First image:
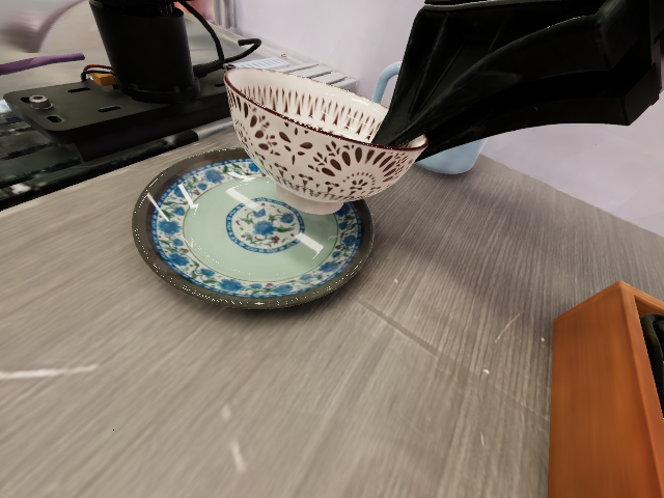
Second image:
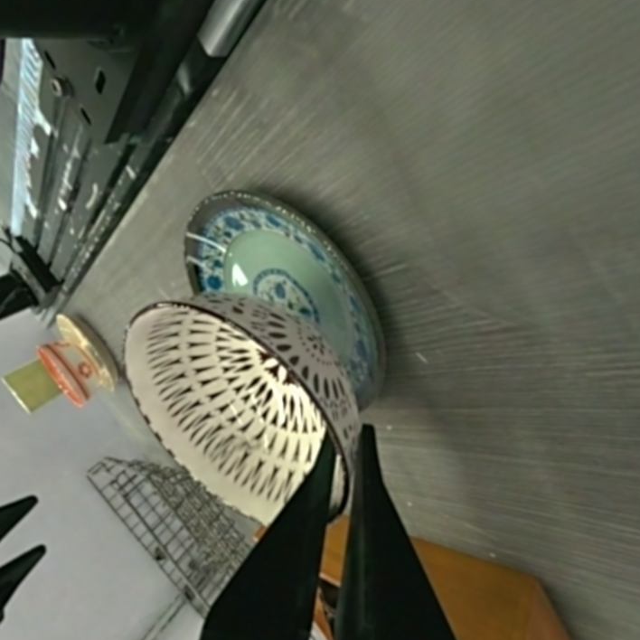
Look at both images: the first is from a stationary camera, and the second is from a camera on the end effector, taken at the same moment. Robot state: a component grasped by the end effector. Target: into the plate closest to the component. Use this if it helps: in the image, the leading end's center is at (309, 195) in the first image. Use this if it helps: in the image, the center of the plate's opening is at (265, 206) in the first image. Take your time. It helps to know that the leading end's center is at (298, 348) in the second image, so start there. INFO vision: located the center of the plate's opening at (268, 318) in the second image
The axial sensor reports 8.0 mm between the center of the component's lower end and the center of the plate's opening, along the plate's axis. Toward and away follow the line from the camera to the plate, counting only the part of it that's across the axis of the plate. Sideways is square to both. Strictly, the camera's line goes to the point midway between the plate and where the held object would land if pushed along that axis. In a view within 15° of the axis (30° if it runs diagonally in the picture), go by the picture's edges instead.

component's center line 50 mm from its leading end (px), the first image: (328, 122)
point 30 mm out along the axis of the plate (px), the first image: (266, 168)
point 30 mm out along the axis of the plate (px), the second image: (229, 347)
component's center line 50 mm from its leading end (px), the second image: (237, 411)
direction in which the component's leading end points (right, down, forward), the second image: [0.45, -0.40, 0.80]
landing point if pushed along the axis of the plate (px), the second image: (307, 339)
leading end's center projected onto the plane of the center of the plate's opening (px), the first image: (307, 204)
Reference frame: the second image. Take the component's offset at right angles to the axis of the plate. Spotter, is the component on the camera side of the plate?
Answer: Yes
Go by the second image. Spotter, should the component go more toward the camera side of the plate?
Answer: No
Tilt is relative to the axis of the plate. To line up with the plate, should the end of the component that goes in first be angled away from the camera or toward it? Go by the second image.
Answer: toward
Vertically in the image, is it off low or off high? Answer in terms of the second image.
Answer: Low
